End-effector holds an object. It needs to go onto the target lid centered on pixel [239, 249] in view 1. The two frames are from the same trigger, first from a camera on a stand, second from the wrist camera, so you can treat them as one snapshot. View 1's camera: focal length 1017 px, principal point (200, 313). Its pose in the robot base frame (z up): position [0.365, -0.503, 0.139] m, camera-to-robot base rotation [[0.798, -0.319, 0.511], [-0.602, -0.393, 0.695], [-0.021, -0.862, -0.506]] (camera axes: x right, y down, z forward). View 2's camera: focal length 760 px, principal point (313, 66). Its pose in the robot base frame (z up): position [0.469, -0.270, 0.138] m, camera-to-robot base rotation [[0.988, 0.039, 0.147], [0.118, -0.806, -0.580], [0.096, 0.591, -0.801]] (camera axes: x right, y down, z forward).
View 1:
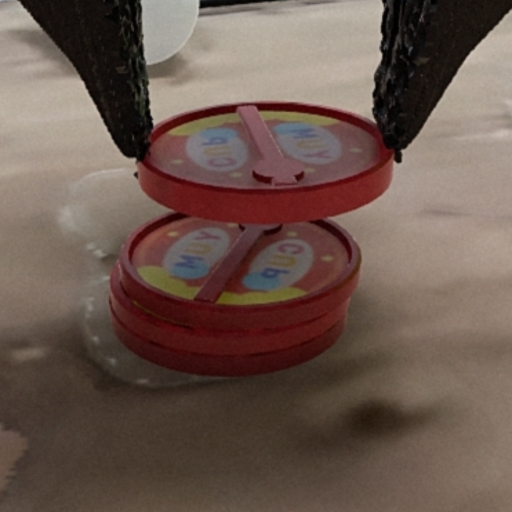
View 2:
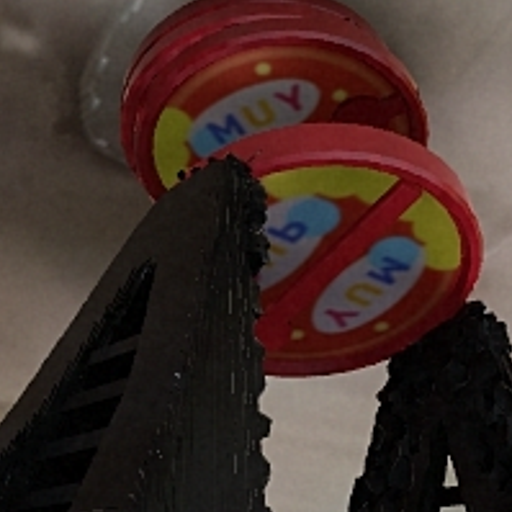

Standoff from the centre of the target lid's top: 17.2 mm
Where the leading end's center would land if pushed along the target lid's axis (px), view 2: (303, 170)
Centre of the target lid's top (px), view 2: (283, 156)
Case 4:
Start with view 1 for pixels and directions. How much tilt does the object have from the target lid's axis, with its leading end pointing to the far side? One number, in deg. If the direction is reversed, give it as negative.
-1
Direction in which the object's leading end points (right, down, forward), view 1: [0.03, 0.87, 0.50]
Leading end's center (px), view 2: (313, 248)
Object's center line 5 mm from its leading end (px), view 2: (316, 273)
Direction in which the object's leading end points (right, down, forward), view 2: [-0.10, -0.58, 0.81]
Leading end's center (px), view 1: (264, 171)
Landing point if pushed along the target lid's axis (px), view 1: (263, 249)
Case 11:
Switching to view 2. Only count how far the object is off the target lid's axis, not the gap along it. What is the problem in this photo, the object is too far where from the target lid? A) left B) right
B
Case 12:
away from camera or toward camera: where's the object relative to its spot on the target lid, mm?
away from camera, 3.8 mm
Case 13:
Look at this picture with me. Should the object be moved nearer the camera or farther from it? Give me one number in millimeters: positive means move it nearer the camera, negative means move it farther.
+3.8 mm
